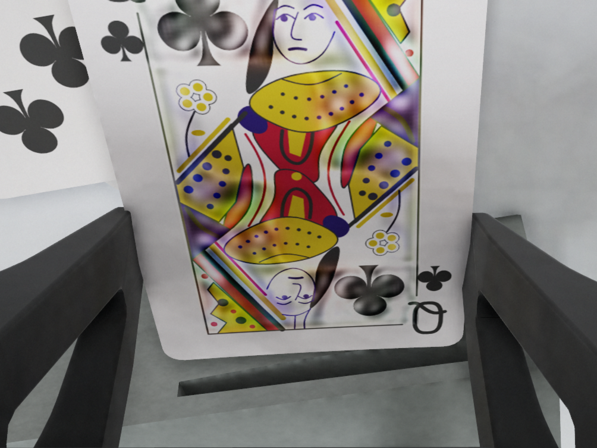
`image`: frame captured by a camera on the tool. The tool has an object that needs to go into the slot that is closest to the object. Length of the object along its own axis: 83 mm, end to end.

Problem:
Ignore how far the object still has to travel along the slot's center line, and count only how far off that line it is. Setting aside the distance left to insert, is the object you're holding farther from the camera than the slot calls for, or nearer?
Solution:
Nearer
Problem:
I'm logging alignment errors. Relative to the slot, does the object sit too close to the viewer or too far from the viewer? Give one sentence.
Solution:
It sits too close to the viewer.
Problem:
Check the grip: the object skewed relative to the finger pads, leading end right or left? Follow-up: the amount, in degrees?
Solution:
right, 4.4°
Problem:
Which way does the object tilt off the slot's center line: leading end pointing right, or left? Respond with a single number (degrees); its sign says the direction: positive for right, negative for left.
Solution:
-8.0
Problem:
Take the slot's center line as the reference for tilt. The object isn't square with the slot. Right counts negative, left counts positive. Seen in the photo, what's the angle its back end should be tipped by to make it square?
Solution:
8.0°
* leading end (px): (314, 352)
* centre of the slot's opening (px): (325, 366)
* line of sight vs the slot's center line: 40.8°
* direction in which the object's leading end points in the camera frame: [0.02, 0.71, 0.71]
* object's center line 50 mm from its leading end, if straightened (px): (243, 134)
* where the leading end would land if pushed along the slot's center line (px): (326, 387)
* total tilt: 8.2°
